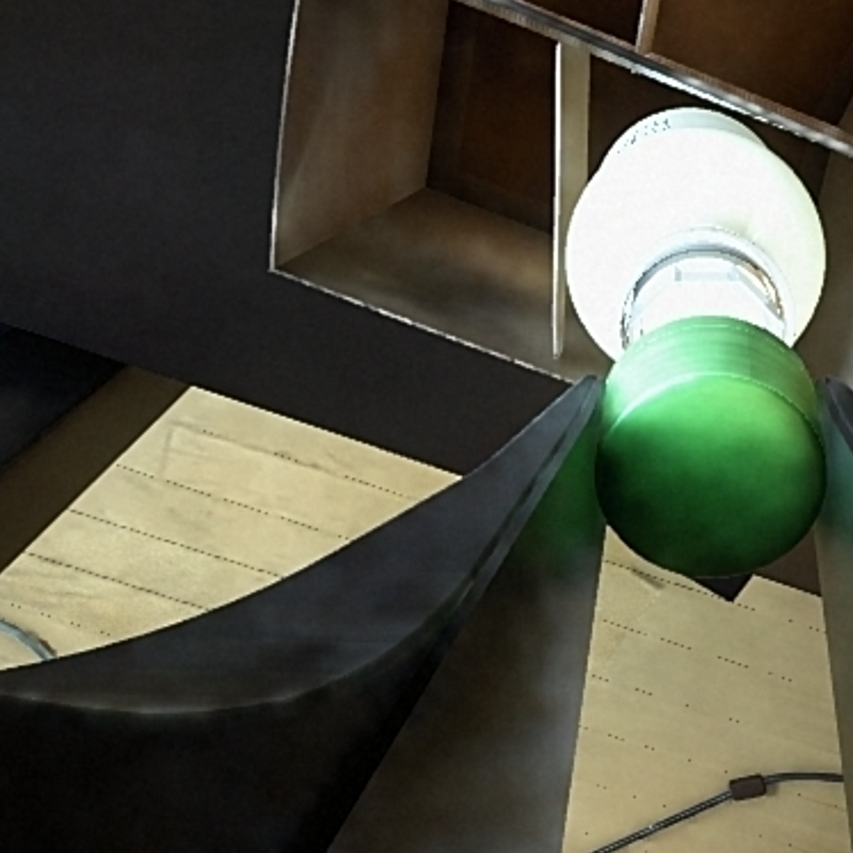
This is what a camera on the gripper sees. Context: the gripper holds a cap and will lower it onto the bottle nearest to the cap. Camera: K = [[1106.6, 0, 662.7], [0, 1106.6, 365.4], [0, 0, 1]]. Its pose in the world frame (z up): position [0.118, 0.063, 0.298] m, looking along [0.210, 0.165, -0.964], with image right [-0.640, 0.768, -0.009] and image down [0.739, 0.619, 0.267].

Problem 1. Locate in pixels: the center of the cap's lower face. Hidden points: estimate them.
(709, 414)
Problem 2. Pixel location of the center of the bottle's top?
(706, 355)
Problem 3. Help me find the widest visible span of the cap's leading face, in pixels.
215 px
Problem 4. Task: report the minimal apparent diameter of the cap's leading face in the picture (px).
194 px
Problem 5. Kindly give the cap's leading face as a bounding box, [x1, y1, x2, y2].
[601, 313, 817, 508]
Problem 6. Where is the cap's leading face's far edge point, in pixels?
(719, 508)
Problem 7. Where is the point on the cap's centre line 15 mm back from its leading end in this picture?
(711, 475)
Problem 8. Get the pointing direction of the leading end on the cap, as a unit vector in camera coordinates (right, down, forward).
[0.02, -0.39, 0.92]
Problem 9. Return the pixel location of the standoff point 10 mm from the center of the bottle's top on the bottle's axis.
(708, 378)
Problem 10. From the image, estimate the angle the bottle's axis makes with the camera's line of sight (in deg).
15°
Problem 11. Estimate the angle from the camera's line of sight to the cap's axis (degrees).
25°
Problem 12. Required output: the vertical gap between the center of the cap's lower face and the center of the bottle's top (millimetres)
9 mm
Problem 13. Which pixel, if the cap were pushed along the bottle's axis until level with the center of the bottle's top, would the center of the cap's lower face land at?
(706, 392)
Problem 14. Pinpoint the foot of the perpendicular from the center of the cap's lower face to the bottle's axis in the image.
(708, 375)
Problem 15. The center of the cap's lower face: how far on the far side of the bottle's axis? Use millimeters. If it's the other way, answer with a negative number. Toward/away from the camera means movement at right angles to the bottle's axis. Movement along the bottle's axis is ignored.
5
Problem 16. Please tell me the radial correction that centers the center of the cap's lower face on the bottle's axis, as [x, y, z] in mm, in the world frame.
[-3.6, -3.2, 0.0]
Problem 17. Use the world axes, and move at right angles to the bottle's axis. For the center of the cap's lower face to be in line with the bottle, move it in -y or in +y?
-y
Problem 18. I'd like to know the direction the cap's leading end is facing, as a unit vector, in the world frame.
[-0.11, -0.07, -0.99]
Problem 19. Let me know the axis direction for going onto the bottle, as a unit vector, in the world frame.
[0.00, 0.00, -1.00]
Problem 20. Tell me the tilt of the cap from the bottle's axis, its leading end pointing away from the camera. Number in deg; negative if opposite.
-7
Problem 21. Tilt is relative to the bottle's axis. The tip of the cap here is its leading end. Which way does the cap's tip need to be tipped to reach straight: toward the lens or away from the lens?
Away from the lens, by 7°.
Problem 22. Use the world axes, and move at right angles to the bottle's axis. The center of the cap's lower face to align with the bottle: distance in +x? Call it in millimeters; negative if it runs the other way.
-4
